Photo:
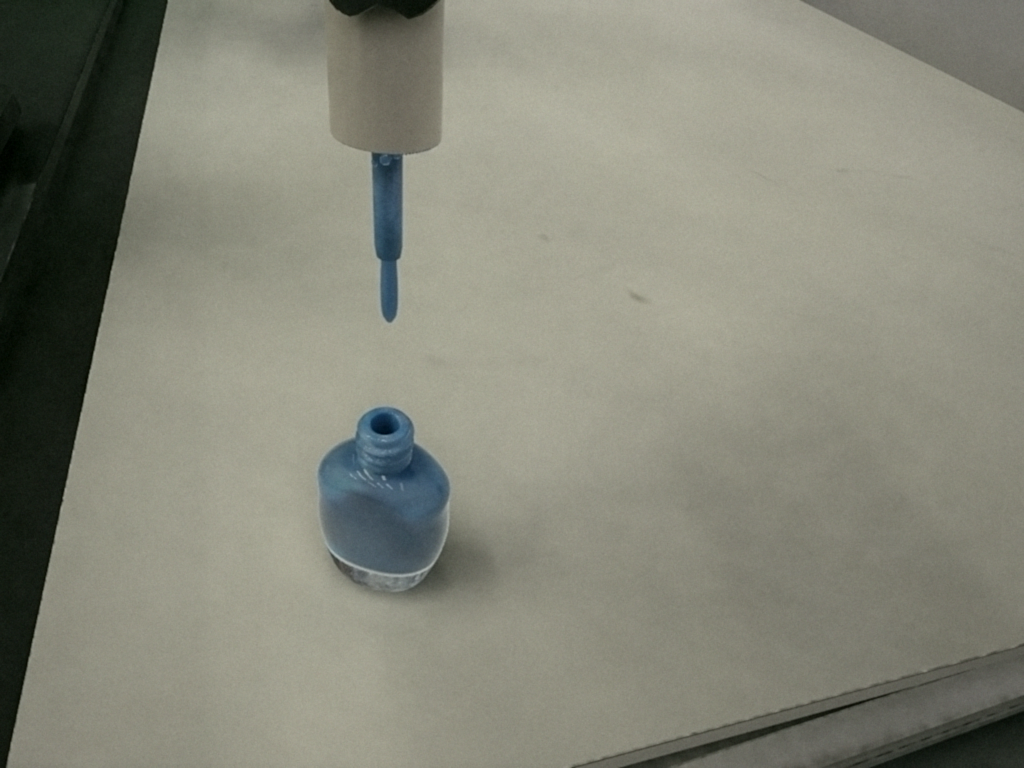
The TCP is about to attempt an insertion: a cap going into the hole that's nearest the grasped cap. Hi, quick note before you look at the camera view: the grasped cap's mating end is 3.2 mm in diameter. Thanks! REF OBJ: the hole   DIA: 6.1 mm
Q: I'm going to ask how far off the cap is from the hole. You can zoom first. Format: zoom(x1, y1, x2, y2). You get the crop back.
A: zoom(240, 130, 610, 500)
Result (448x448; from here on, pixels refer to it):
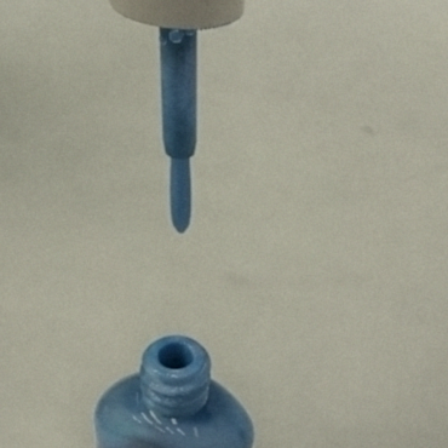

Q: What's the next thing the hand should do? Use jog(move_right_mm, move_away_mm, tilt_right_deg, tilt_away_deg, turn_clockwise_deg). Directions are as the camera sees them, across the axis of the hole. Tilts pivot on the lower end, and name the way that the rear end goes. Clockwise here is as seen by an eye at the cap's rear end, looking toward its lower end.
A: jog(-0.6, 1.8, 1, -3, 0)
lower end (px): (181, 230)
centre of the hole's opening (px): (175, 355)
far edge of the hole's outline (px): (176, 342)
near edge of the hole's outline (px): (175, 368)
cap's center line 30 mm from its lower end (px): (178, 37)
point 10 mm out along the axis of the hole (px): (176, 315)
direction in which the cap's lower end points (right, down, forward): [-0.11, 0.76, 0.64]
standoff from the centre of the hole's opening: 29.7 mm
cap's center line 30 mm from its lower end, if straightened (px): (184, 44)
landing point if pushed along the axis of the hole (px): (179, 362)
